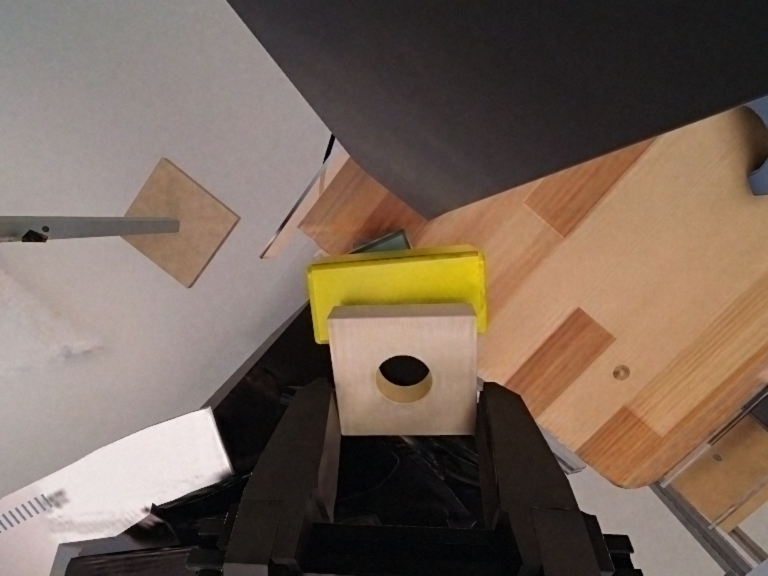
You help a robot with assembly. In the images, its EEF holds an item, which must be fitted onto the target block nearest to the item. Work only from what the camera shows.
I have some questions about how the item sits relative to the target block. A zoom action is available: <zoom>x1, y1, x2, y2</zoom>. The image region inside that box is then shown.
<zoom>250, 170, 590, 510</zoom>
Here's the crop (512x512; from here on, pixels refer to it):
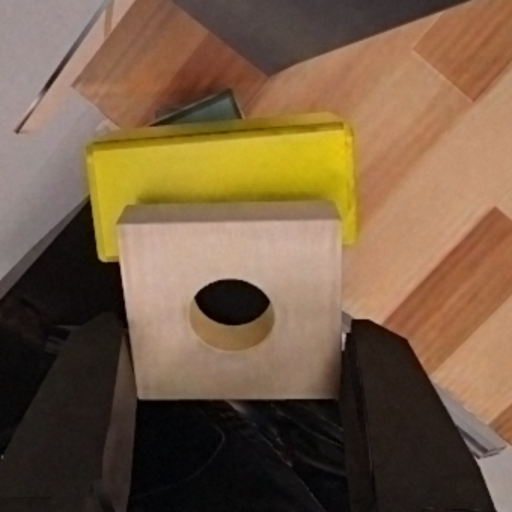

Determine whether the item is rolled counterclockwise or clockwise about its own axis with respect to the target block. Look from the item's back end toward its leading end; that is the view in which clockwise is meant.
clockwise

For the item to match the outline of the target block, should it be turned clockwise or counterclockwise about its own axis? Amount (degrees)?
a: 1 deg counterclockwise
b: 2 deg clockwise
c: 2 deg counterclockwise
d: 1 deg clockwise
c

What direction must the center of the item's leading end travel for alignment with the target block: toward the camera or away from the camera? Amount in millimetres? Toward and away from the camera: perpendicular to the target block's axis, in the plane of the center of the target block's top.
19.6 mm toward

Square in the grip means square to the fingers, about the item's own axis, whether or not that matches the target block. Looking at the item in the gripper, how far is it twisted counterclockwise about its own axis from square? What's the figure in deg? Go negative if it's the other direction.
+1

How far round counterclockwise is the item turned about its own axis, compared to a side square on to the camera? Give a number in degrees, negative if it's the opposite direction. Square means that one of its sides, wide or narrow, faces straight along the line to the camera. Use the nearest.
+5

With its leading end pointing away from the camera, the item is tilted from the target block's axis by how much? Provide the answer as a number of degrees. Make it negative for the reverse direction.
-9

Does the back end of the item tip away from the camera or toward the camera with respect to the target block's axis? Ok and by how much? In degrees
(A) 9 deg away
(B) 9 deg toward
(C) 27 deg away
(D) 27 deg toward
A

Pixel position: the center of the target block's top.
(220,195)

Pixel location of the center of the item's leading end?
(233,289)

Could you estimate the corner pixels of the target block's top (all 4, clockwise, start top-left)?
(82,144), (353,120), (359,246), (97,264)

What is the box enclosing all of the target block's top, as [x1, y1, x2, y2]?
[82, 120, 359, 264]

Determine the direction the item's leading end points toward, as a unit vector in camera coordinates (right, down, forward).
[0.07, -0.34, 0.94]

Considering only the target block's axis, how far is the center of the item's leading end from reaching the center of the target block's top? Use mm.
Can't tell exactly when looking along the axis: about 0 to 14 mm. A side view would help.

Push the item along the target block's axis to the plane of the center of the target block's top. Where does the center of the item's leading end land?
(233,279)
